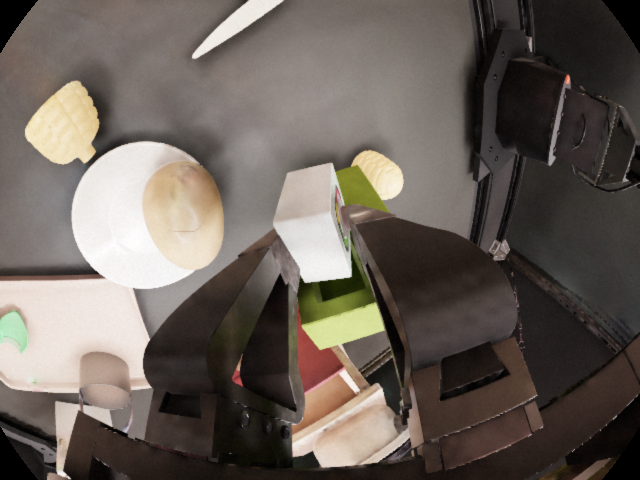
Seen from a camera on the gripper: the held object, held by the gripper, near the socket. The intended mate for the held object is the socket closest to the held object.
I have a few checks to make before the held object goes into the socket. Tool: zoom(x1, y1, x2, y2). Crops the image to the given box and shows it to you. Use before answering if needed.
zoom(260, 200, 450, 390)
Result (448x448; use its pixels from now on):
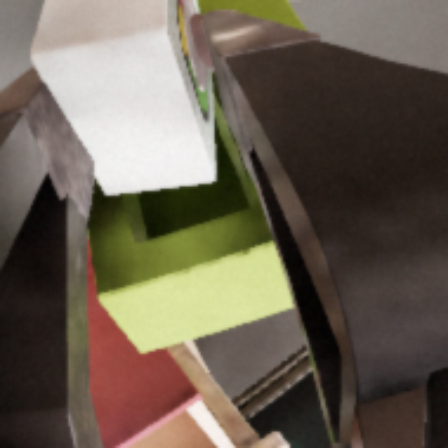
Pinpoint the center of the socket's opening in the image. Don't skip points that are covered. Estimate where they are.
[173, 150]
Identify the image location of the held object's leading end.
[163, 120]
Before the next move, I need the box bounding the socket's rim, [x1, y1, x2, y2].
[104, 72, 258, 245]
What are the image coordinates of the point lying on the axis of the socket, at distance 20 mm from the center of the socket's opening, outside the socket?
[147, 80]
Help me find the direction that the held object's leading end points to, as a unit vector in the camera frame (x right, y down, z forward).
[0.28, 0.68, 0.68]
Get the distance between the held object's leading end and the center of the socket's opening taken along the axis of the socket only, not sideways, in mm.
3.5 mm
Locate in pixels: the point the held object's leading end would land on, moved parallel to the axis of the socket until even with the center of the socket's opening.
[167, 131]
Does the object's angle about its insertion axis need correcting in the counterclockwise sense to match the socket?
Yes.
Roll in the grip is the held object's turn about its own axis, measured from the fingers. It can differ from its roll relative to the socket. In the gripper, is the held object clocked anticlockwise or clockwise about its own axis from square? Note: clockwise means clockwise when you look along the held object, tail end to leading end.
Clockwise
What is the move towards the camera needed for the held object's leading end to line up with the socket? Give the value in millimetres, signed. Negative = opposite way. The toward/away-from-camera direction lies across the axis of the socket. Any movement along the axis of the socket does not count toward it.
5.4
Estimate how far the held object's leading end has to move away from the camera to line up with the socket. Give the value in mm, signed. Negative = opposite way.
-5.4
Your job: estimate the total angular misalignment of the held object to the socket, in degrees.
1 degree
